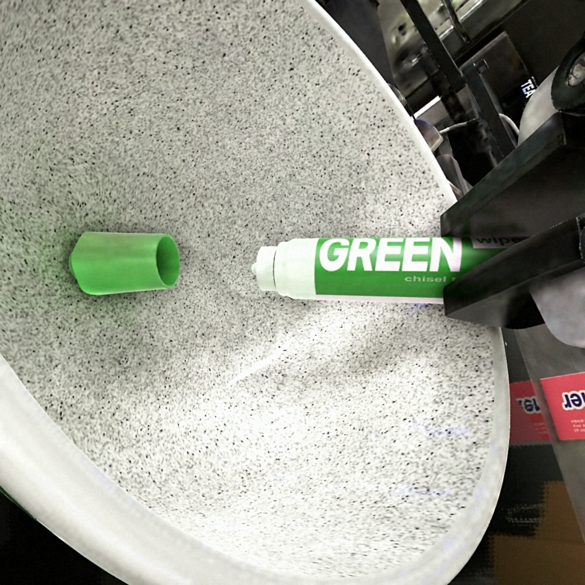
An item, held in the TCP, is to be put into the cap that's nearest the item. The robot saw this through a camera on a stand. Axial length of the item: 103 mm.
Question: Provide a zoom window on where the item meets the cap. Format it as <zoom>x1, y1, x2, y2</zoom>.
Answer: <zoom>140, 100, 460, 420</zoom>
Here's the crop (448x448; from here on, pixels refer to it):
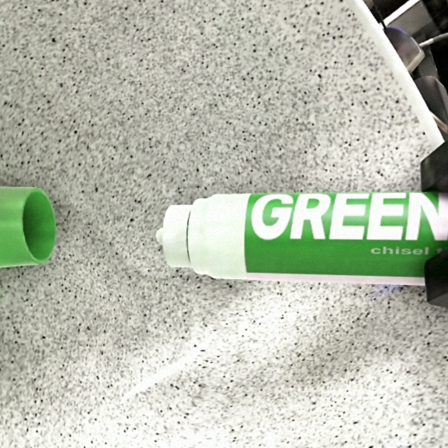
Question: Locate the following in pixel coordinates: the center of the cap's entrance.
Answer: [39, 225]
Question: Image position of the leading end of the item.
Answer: [156, 236]
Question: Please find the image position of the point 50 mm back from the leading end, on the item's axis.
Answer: [398, 238]
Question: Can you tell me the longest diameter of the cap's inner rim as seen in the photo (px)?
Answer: 70 px
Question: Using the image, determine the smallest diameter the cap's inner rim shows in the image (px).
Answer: 32 px
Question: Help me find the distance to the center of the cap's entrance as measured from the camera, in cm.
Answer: 10.8 cm
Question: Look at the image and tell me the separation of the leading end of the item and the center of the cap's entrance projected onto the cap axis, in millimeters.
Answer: 22.7 mm
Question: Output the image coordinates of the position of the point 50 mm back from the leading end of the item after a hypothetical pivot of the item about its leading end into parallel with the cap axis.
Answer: [392, 228]
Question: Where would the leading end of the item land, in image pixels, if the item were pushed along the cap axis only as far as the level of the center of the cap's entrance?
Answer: [57, 239]
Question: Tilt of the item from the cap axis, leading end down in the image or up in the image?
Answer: up
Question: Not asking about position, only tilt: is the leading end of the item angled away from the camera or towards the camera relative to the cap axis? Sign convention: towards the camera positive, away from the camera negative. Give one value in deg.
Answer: -8
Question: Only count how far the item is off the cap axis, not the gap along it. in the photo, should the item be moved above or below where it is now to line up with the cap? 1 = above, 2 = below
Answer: 1
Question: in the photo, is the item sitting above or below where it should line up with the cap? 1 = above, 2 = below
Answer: 2
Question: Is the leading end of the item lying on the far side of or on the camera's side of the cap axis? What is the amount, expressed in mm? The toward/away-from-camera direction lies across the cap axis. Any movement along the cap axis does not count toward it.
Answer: far side, 8.0 mm
